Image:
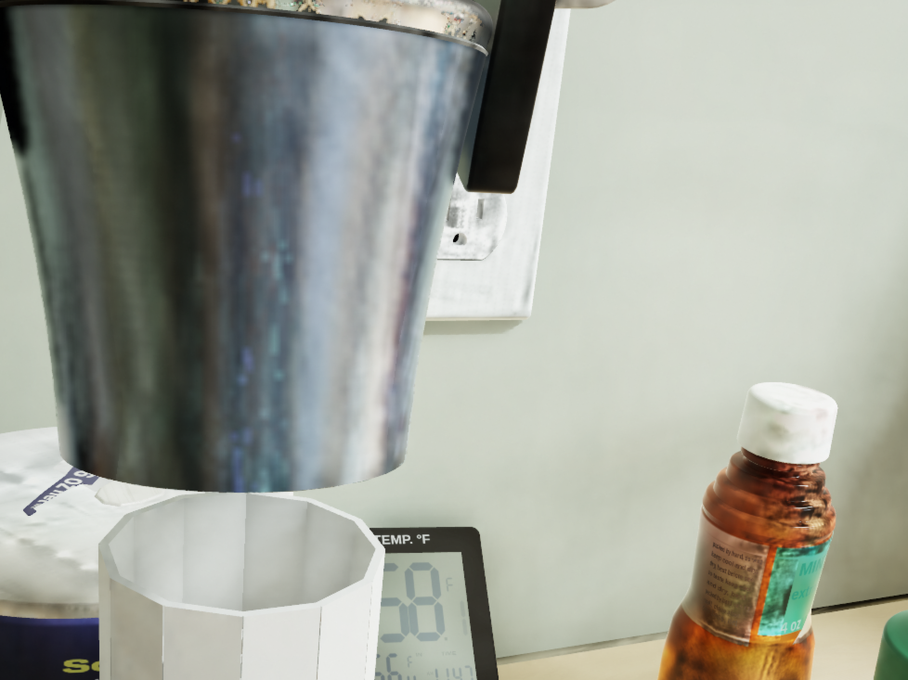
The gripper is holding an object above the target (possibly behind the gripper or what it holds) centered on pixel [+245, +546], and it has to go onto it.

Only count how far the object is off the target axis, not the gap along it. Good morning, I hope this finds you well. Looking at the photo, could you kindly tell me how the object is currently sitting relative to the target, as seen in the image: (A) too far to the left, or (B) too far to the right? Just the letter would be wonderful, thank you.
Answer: A
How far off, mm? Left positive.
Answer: 1.5 mm
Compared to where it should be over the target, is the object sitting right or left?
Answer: left
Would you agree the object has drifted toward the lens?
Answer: Yes
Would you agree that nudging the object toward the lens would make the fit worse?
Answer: Yes
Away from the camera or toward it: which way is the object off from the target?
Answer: toward
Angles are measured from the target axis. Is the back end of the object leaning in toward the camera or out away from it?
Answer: away
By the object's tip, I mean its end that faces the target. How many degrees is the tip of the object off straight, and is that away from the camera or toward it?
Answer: 9°, toward the camera
